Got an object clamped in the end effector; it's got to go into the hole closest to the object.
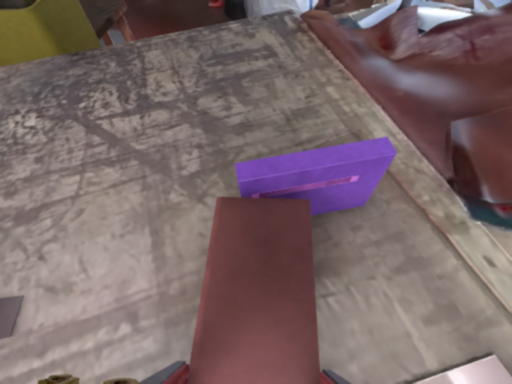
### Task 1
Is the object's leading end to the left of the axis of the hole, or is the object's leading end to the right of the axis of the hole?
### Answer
Left

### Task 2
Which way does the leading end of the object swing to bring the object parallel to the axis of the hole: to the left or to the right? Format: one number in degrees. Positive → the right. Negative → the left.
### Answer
-13

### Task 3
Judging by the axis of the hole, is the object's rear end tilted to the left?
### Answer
Yes

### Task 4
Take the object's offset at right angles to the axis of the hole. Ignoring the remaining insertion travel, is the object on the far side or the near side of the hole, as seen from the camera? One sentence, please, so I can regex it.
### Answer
It is on the near side.

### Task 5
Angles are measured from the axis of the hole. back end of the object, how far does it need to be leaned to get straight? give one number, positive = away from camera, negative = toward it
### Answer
+3°

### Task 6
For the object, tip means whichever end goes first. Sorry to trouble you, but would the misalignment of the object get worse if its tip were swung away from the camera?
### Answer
Yes

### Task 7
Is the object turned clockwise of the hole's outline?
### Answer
Yes.
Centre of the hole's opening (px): [305, 187]
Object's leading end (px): [263, 197]
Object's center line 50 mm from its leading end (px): [259, 265]
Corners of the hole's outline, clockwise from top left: [259, 193], [351, 176], [349, 181], [259, 197]
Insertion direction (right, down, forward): [-0.17, -0.84, 0.52]
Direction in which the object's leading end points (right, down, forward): [0.06, -0.84, 0.53]
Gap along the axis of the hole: 6.7 mm
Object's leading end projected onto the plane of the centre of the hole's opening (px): [261, 190]
